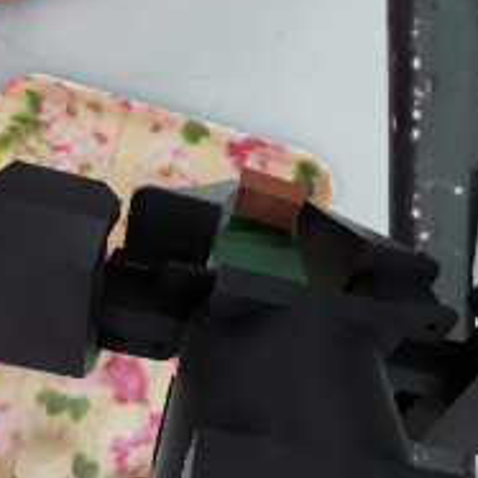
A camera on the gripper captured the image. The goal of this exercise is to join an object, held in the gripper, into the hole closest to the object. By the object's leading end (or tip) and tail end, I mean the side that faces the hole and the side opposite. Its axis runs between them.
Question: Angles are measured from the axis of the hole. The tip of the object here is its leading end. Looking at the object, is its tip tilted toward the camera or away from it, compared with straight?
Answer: away
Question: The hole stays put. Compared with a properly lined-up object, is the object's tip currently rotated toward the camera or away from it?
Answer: The tip is rotated 9° away from the camera.
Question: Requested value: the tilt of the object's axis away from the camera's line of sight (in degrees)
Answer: 52°
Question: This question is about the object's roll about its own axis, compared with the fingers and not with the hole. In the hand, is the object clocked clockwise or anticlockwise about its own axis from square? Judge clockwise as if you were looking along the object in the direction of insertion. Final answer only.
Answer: clockwise
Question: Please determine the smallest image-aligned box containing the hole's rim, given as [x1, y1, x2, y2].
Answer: [226, 214, 293, 237]
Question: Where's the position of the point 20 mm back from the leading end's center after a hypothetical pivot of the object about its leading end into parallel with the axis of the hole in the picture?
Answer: [267, 180]
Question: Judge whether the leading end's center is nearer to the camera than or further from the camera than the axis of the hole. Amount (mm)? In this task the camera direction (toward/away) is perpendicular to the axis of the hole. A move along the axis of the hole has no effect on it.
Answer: Hard to tell from this view: somewhere between 10.0 mm nearer and 1.0 mm further. A closer look or another angle would help.
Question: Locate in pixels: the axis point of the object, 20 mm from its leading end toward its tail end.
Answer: [273, 185]
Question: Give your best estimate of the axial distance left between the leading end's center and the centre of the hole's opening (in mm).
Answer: 6.9 mm
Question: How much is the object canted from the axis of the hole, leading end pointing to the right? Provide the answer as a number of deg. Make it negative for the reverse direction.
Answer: -8
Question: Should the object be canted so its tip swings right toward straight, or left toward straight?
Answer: Right
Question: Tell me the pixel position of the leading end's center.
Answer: [261, 215]
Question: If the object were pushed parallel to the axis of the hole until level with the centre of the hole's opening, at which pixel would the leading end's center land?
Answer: [260, 226]
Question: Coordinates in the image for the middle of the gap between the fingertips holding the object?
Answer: [272, 195]
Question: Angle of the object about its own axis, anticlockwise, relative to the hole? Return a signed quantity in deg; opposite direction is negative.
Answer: -9
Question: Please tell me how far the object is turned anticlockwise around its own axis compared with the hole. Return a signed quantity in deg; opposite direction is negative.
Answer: -9
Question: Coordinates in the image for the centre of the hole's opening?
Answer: [260, 225]
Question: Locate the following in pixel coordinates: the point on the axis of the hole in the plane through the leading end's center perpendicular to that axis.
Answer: [262, 214]
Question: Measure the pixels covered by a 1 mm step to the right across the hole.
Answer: 1.9
